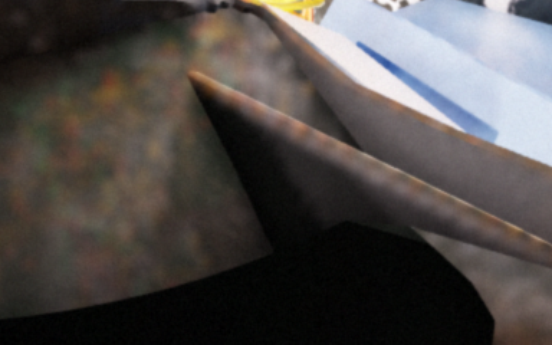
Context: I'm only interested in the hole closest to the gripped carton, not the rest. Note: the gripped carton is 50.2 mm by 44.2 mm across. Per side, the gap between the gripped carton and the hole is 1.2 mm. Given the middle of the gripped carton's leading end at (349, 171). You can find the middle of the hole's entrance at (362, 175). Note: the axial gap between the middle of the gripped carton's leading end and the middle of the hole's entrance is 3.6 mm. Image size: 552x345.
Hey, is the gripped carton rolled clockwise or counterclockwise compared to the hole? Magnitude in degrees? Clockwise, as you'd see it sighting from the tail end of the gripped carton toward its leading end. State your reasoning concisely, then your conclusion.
Across its leading end, its midline runs from (301, 256) to (400, 79)
Matched to the hole, that would run from (303, 259) to (397, 77)
So it's rolled about 3° clockwise
So: Clockwise, 3°
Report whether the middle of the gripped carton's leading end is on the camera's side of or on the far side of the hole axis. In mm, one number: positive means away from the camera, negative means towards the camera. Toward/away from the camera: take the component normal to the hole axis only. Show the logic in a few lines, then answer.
Leading end at (349, 171), hole at (362, 175)
Gap along the axis ≈ 3.6 mm
Pushed straight in, it lands at (361, 176)
Its miss has a component of 0.7 px away from the camera
Scale that way ≈ 3.01 px/mm
Offset = 0.7 / 3.01 = 0.2 mm
So: 0.2
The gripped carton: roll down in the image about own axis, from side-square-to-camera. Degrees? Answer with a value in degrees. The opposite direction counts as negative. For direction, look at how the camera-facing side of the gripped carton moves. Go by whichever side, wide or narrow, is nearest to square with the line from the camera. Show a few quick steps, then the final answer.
Across its leading end, its midline runs from (301, 256) to (400, 79)
Square to the camera, that would run from (320, 273) to (377, 70)
So it's rolled about 21° down in the image
So: 21
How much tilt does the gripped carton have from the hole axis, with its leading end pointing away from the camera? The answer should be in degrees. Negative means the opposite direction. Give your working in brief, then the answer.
If it were straight, the gripped carton would be seen about 52° from end-on
It's seen about 52° from end-on
Its tail end leans 52 - 52 = 0°
So: 0
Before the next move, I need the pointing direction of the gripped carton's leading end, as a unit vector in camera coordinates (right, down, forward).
[0.81, 0.26, 0.52]
